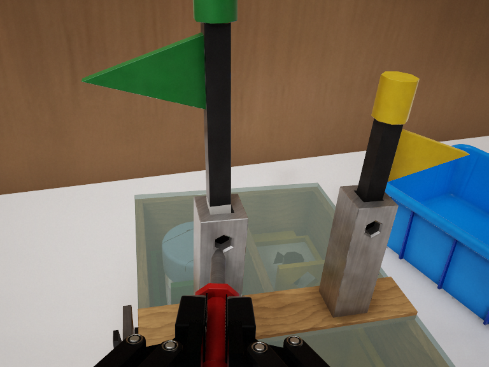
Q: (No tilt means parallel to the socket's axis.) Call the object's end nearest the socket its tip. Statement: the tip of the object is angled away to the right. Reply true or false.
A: true

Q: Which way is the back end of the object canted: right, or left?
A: It's canted left.

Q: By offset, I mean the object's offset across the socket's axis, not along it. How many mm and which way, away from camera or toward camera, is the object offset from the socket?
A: 2.7 mm away from the camera.

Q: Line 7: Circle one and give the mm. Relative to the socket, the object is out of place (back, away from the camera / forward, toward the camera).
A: Back, away from the camera, 2.7 mm

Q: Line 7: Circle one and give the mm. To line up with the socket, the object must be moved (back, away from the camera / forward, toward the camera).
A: Forward, toward the camera, 2.7 mm

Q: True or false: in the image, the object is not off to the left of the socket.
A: False

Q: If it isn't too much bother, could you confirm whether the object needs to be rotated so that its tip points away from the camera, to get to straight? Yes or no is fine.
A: No

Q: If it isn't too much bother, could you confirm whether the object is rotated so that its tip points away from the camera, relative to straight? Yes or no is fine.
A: Yes

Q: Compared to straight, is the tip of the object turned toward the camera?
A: No
